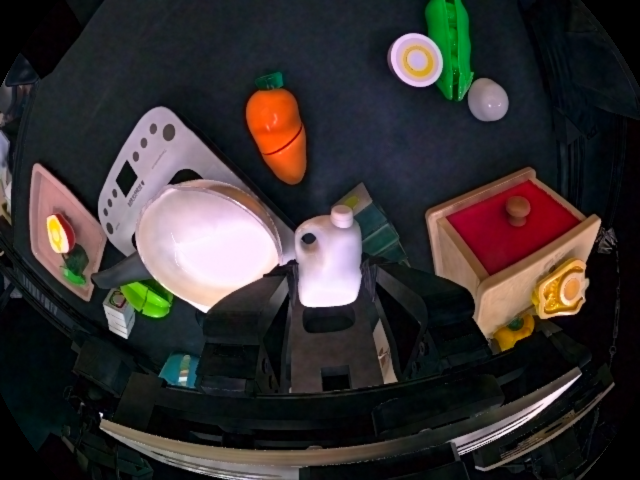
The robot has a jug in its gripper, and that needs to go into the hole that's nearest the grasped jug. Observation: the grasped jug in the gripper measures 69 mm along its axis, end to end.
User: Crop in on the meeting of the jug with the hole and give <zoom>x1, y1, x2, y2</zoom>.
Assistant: <zoom>190, 180, 420, 410</zoom>
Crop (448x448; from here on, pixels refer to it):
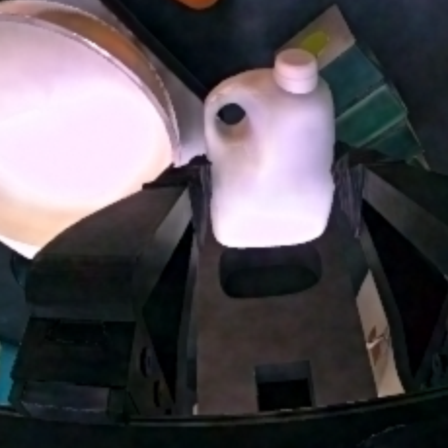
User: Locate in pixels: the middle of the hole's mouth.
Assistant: (270, 267)
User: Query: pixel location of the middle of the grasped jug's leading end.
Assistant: (268, 218)
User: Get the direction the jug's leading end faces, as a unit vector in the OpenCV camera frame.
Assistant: [0.00, 0.79, 0.61]
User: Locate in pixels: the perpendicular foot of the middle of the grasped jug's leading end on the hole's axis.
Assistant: (266, 206)
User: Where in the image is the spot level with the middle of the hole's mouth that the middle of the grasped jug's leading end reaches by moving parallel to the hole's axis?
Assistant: (272, 278)
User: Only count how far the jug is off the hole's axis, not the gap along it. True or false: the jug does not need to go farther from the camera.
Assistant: False
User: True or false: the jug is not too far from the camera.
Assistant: True
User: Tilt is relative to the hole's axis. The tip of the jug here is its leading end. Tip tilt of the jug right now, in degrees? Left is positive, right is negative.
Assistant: +4°
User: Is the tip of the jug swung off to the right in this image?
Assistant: No.
